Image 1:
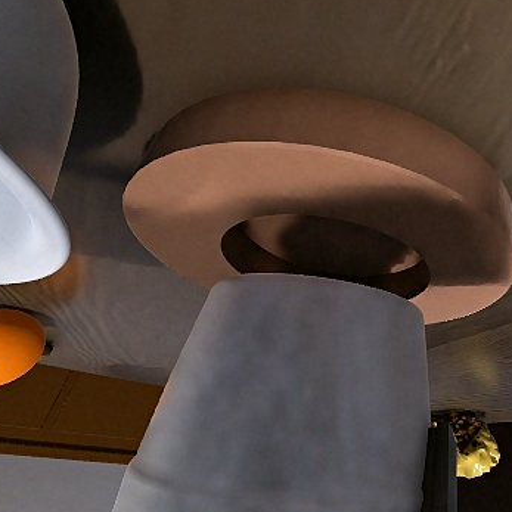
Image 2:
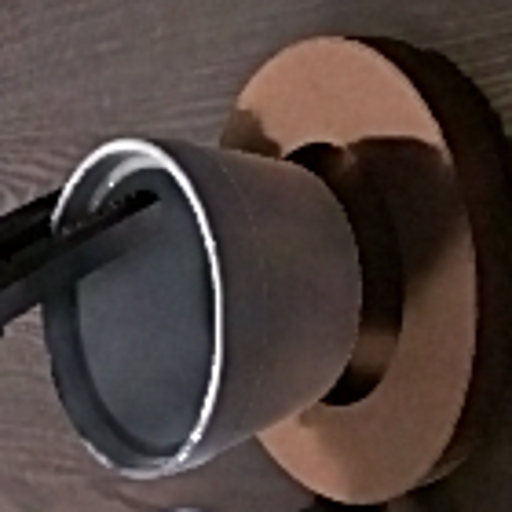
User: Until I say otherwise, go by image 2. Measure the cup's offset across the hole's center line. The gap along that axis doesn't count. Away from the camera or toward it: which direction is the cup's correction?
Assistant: Toward the camera.
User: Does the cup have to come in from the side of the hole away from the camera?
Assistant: Yes
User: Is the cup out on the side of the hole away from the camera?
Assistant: Yes
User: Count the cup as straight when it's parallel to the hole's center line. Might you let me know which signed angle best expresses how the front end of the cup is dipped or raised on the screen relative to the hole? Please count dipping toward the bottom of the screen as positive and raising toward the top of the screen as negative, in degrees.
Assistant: +3°
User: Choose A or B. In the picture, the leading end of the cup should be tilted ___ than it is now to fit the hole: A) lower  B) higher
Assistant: B
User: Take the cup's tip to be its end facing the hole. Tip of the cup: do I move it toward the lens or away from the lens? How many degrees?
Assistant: Toward the lens, 8°
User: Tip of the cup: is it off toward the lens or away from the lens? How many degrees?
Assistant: Away from the lens, 8°
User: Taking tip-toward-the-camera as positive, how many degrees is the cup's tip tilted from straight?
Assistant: -8 degrees
